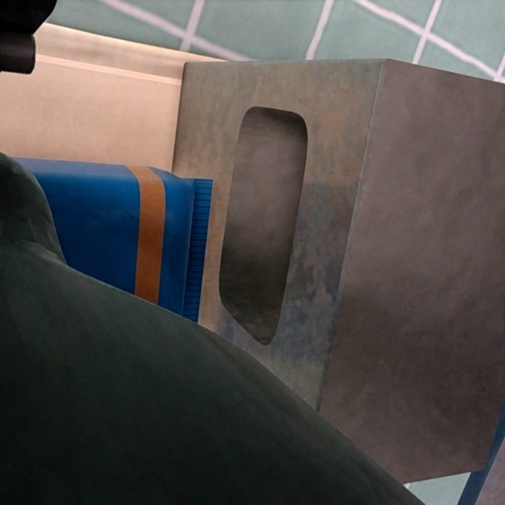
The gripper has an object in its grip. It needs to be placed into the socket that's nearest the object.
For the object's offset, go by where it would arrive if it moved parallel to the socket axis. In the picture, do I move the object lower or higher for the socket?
Move it higher in the picture.

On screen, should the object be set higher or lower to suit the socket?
higher

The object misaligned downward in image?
Yes

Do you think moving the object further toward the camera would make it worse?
No

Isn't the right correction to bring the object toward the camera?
Yes

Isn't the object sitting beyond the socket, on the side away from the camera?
Yes

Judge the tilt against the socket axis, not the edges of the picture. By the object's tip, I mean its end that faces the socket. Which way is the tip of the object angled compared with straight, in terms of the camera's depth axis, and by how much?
Toward the camera, 3.4°

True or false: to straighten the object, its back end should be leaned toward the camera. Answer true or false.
true

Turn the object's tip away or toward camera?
away
